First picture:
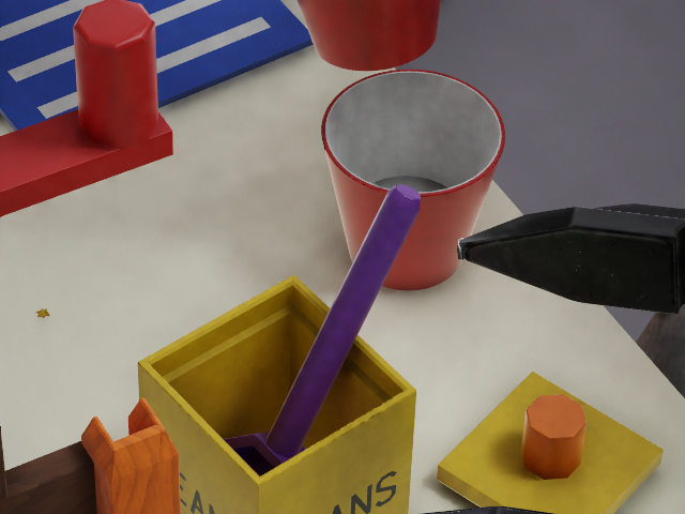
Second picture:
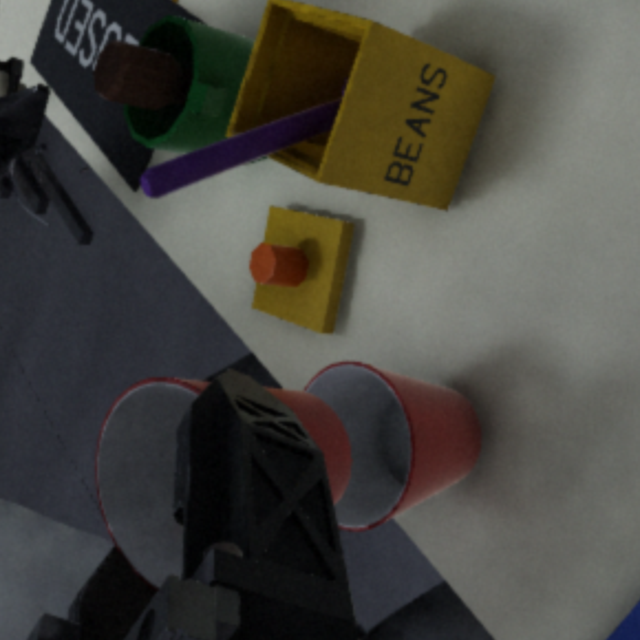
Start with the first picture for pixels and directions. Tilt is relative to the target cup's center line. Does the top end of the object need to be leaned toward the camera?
Yes

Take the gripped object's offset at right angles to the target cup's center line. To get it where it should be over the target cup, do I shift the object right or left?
right

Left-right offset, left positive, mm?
12.3 mm

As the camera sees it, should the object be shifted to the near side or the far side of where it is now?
the near side

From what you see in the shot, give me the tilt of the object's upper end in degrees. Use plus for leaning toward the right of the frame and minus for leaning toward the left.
-8°
